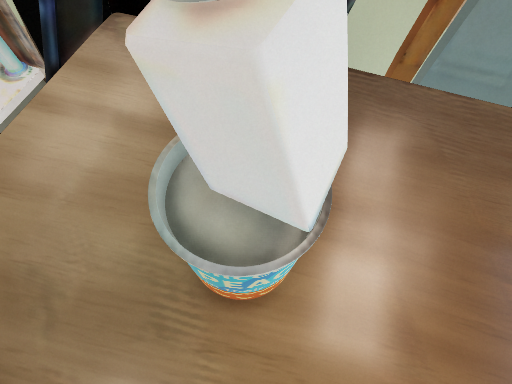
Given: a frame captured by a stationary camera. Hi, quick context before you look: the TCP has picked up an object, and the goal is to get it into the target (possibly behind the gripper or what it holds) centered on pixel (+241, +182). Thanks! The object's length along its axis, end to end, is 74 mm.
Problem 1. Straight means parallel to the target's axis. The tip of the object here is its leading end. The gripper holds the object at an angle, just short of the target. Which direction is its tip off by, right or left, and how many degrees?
Right, 14 degrees
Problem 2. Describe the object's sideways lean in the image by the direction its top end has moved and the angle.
Left, 14°
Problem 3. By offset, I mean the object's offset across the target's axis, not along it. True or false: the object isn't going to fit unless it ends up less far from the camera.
True
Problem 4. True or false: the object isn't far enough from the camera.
False
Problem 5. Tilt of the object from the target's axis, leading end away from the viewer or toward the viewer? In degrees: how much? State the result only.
2 deg away
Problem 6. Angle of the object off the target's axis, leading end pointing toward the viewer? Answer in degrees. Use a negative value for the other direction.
-2
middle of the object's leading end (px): (278, 168)
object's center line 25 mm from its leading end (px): (265, 119)
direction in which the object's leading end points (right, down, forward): [0.21, 0.43, 0.88]
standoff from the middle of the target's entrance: 10 mm
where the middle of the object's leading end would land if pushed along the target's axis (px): (275, 183)
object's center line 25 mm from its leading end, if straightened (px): (289, 117)
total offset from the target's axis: 13 mm
